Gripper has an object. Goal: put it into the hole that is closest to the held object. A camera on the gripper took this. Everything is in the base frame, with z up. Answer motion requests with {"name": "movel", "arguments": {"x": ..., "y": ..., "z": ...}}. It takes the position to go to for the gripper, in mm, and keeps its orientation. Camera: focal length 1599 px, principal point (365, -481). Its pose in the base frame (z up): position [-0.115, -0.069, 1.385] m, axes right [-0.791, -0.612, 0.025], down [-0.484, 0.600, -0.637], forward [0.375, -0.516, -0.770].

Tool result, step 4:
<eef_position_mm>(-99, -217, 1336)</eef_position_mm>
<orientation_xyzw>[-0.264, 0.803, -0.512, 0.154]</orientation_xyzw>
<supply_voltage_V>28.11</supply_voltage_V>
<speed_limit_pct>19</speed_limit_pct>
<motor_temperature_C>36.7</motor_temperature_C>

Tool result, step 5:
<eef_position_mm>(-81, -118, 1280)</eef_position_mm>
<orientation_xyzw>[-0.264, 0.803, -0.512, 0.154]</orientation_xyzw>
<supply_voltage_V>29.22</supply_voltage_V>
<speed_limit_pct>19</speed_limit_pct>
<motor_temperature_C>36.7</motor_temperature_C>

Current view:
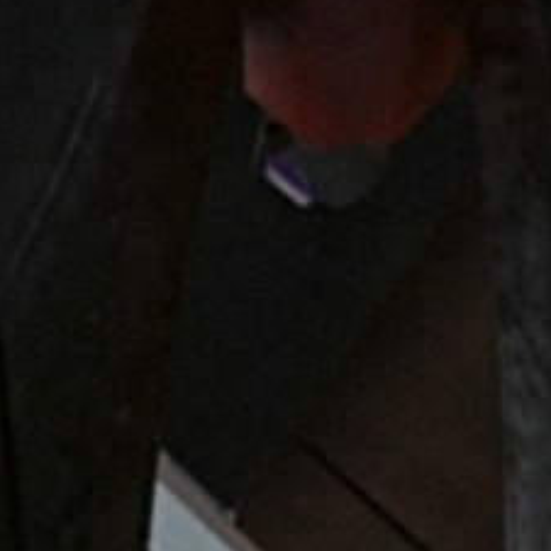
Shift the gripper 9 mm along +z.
{"name": "movel", "arguments": {"x": -81, "y": -118, "z": 1289}}
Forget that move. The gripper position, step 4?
(-99, -217, 1336)
